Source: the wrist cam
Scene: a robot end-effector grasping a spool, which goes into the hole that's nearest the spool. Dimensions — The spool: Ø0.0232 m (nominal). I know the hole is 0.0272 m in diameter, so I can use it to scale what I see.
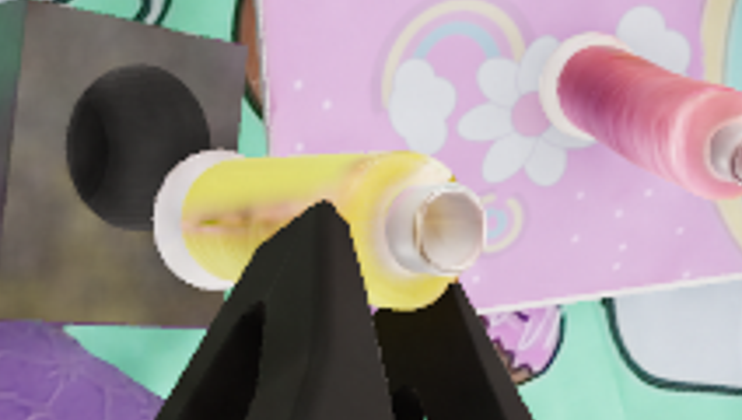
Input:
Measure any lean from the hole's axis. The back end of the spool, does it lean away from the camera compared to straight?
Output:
No
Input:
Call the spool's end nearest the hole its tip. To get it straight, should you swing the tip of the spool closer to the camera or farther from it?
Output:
closer
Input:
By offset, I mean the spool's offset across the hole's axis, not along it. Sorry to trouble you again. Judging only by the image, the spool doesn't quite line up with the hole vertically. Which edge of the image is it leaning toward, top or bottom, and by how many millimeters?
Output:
Bottom, 12 mm
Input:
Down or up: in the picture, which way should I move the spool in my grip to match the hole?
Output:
up
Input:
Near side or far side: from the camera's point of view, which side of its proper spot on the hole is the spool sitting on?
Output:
Far side
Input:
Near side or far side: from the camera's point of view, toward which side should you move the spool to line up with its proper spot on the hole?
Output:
Near side
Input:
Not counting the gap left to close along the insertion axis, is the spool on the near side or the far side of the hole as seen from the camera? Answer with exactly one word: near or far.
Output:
far
